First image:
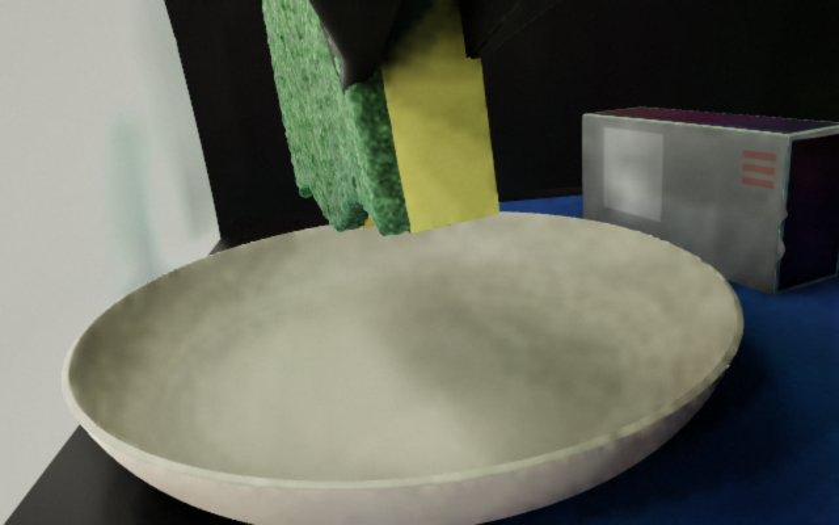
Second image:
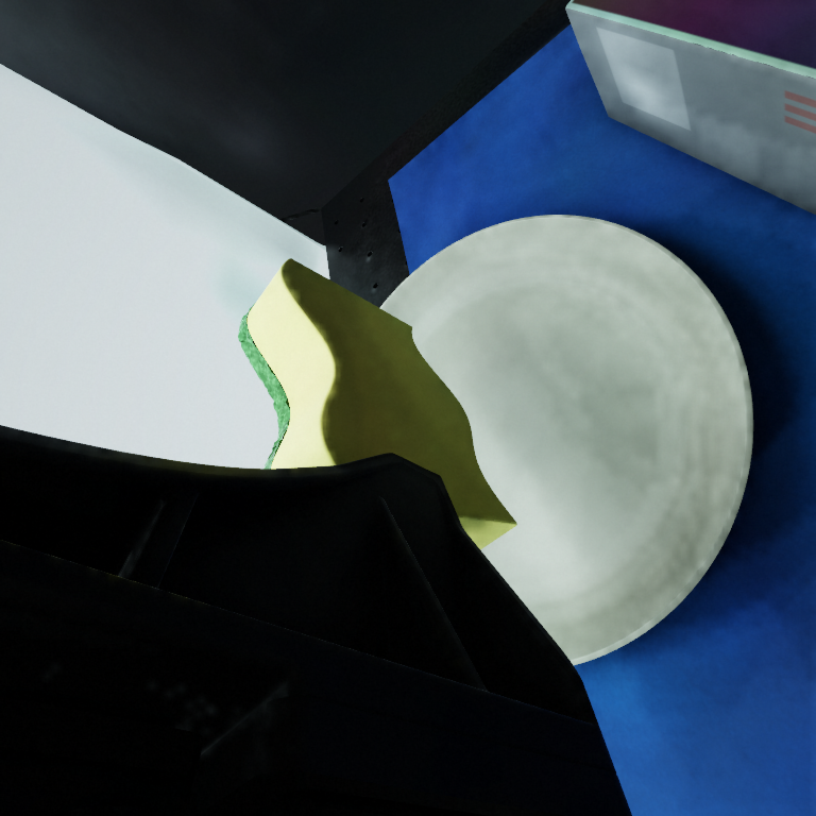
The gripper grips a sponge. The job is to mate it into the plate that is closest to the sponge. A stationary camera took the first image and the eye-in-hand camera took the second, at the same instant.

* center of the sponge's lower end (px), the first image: (382, 222)
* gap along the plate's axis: 25.9 mm

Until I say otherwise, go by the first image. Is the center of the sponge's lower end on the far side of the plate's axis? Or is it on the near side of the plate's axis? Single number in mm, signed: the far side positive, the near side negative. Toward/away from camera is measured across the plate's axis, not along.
-9.3
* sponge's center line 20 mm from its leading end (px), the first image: (369, 155)
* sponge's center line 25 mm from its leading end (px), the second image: (395, 416)
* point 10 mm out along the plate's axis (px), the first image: (398, 262)

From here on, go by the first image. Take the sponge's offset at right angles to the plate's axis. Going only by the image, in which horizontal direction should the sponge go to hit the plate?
Rightward

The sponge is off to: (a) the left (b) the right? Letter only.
a
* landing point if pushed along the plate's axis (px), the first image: (390, 303)
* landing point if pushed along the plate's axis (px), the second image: (472, 442)
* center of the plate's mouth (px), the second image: (474, 421)

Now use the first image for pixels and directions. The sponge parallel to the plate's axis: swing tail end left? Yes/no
no

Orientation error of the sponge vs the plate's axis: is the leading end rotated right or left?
right
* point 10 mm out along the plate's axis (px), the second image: (463, 416)
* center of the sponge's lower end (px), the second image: (439, 431)

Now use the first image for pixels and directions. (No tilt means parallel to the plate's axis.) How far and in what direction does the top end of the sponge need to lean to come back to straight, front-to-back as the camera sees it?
4° toward the camera

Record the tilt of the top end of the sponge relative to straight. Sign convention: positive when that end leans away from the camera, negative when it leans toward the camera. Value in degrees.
4°
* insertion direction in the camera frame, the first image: [0.08, 0.95, 0.32]
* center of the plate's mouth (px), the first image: (400, 292)

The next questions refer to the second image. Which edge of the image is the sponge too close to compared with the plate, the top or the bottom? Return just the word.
bottom

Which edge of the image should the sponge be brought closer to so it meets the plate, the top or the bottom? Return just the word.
top
